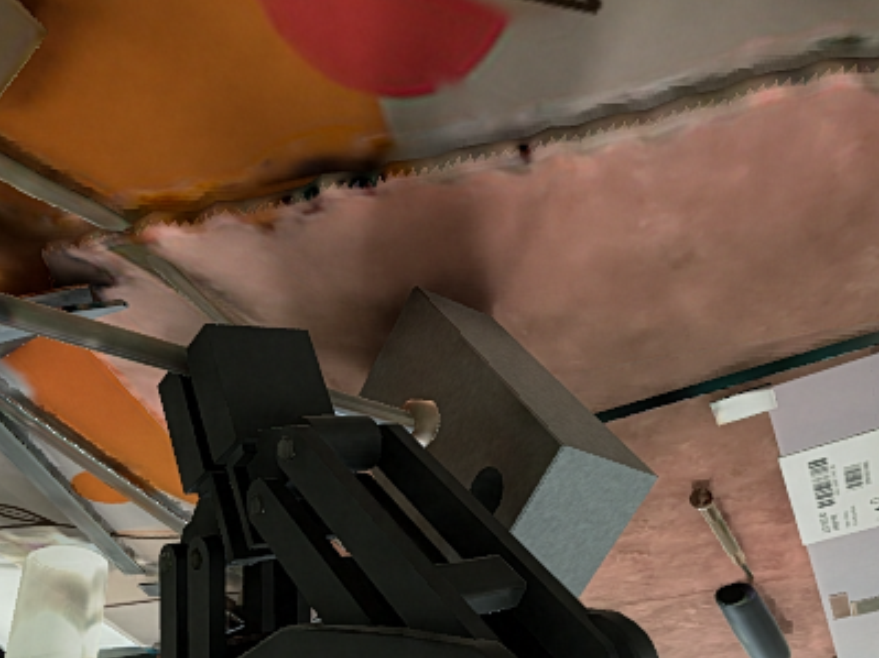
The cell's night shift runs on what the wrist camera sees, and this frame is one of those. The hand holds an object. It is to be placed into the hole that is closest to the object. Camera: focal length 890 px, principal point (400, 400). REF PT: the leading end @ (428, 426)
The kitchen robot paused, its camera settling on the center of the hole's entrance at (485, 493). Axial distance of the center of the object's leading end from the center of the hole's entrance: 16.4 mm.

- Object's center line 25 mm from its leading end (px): (307, 391)
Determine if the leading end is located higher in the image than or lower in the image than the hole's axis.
Higher
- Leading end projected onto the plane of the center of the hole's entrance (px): (498, 448)
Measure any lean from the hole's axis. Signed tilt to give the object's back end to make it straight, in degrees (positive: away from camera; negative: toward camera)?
+2°
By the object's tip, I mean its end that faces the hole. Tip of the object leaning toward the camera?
No
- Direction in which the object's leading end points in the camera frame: [0.83, 0.25, 0.51]
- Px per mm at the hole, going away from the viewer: 3.1
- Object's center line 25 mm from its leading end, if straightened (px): (306, 387)
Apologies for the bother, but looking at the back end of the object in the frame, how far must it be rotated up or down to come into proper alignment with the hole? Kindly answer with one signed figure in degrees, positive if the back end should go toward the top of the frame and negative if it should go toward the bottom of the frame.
+2°
